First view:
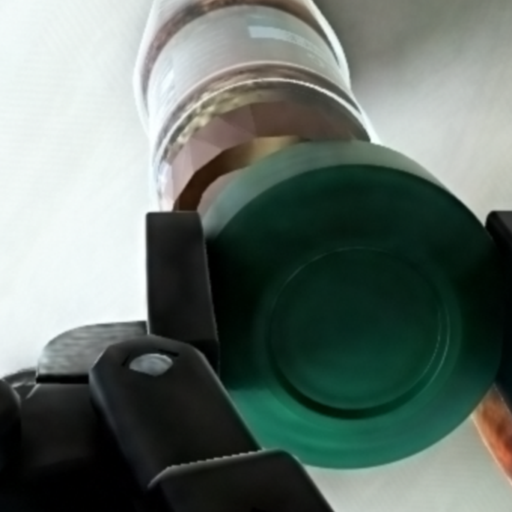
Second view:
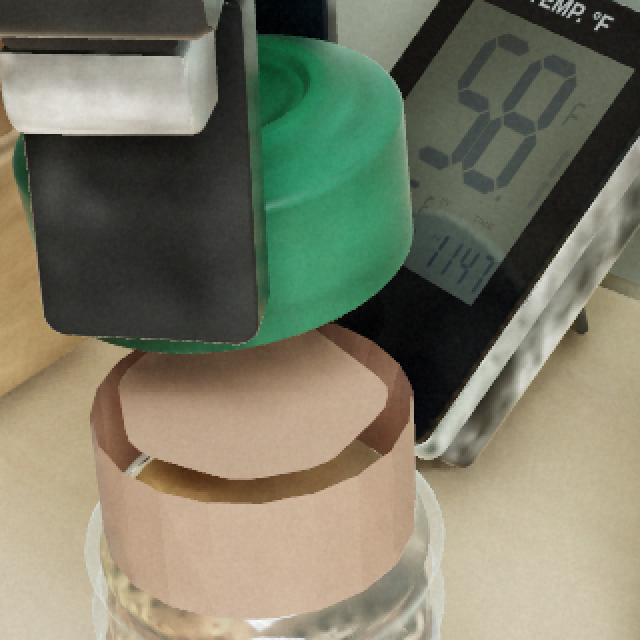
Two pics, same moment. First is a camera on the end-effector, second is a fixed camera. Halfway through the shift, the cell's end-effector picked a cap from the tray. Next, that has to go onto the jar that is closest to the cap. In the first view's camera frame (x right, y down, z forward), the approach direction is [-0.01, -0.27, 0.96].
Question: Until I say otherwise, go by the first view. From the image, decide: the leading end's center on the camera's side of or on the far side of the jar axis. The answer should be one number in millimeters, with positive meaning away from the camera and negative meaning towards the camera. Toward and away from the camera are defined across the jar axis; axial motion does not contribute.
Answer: -0.6

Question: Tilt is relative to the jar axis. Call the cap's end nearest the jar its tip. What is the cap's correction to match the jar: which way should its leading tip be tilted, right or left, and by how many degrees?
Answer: Right, 2.2 degrees

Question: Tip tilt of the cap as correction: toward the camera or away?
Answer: As correction, the tip should be tilted 4.7° toward the camera.
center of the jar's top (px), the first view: [280, 246]
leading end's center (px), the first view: [331, 277]
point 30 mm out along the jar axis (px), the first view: [305, 346]
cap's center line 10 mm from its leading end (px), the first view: [344, 304]
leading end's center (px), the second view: [228, 252]
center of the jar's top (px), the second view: [247, 394]
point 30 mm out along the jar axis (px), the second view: [230, 156]
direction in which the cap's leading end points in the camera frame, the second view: [0.16, 0.83, 0.54]
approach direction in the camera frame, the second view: [0.08, 0.82, 0.57]
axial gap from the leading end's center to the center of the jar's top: 14.9 mm
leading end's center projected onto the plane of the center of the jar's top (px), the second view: [236, 364]
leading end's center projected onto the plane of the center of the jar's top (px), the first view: [317, 233]

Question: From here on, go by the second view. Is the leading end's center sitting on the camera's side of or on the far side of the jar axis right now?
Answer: far side

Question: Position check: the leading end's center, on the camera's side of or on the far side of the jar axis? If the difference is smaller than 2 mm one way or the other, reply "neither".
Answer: far side
